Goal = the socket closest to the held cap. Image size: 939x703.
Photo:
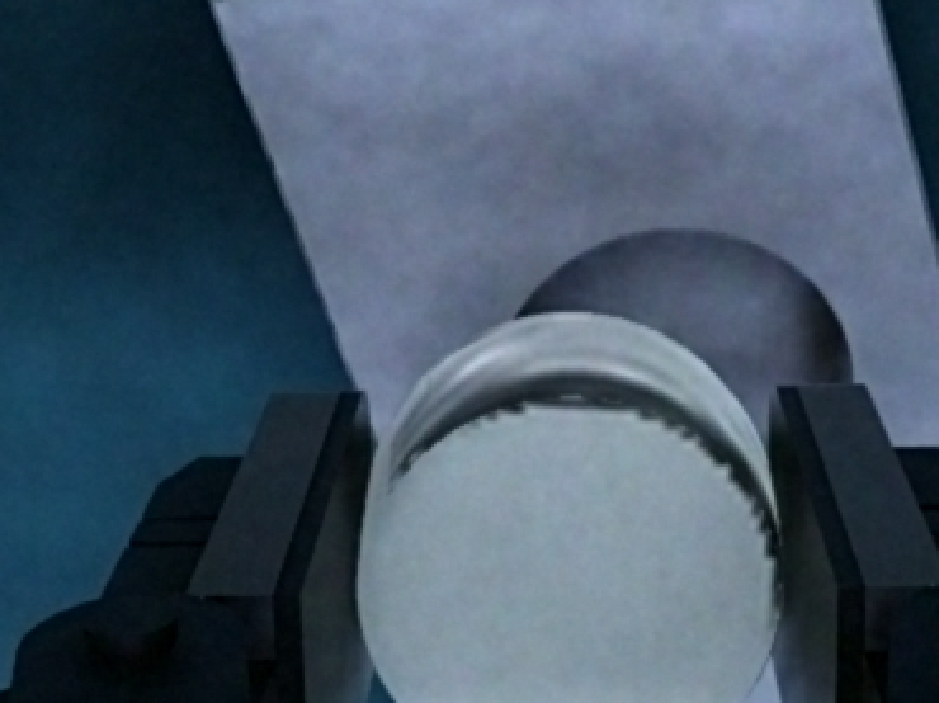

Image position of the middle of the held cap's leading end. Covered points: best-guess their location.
(569, 493)

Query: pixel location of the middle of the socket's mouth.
(674, 390)

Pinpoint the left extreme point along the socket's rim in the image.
(495, 398)

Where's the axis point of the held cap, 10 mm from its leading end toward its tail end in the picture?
(570, 545)

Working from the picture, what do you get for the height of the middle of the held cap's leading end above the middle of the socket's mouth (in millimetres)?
29.9

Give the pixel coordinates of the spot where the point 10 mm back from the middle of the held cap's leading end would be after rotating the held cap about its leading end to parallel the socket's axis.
(569, 566)

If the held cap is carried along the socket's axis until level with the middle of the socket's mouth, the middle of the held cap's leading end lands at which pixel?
(570, 318)

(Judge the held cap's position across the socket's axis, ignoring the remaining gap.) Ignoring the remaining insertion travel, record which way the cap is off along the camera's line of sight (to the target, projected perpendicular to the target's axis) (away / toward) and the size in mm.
Toward, 8.0 mm

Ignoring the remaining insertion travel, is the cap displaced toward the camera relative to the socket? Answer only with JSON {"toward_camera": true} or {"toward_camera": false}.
{"toward_camera": true}

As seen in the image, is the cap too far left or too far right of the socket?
Too far left

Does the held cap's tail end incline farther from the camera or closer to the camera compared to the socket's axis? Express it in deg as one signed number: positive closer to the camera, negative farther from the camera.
+10
